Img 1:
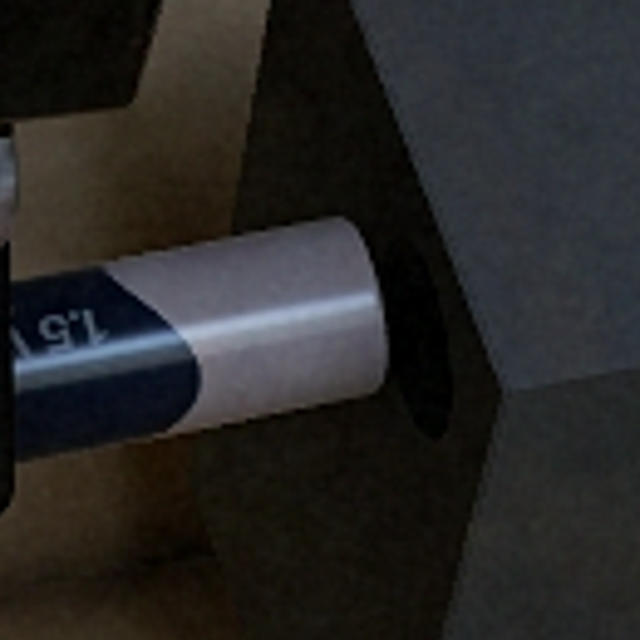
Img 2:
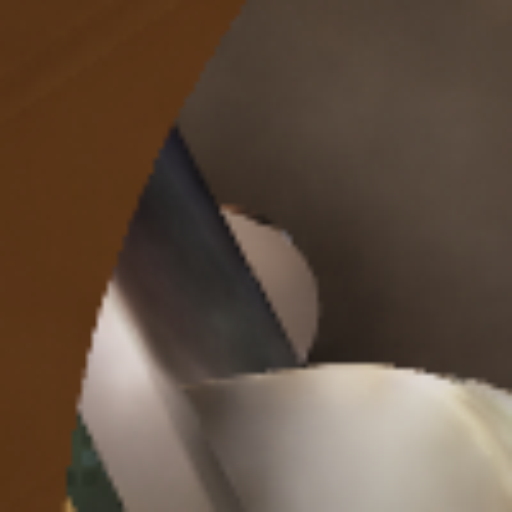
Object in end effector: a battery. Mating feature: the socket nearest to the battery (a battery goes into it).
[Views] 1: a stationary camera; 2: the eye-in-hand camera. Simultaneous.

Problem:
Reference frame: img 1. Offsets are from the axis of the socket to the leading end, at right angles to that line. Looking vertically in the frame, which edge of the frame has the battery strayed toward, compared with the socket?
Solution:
The top edge
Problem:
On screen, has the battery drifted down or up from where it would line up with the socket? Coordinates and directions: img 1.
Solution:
Up
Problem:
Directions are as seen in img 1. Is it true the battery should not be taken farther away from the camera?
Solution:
Yes
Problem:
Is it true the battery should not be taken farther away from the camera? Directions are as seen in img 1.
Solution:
Yes
